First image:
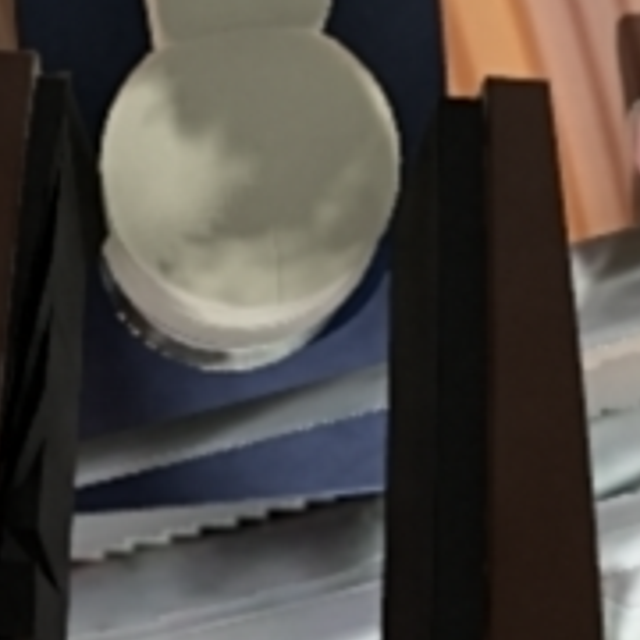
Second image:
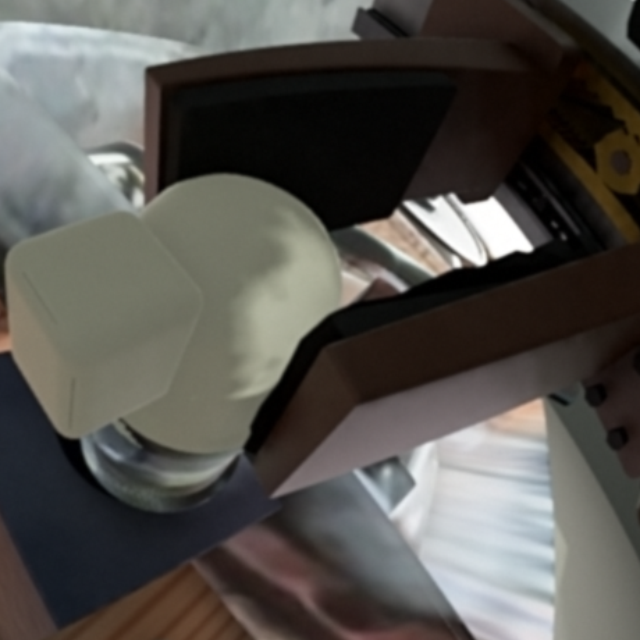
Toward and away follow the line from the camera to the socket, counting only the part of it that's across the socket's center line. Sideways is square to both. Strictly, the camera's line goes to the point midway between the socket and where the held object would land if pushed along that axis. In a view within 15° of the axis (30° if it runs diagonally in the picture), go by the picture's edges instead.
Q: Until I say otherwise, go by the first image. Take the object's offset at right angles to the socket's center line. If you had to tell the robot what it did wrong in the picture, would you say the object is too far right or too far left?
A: I'd say it's too far left.
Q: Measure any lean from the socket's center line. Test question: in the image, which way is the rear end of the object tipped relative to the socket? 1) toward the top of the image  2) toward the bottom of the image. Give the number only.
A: 1
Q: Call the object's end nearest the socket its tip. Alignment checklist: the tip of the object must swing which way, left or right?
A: right
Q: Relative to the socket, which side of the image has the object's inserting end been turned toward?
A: Left
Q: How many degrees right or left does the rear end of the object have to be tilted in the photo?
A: 2° left.
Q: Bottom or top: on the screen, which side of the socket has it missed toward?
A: bottom
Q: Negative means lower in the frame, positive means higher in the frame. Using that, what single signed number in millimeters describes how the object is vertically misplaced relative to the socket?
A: -1.1 mm
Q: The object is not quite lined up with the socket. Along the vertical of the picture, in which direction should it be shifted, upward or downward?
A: Upward
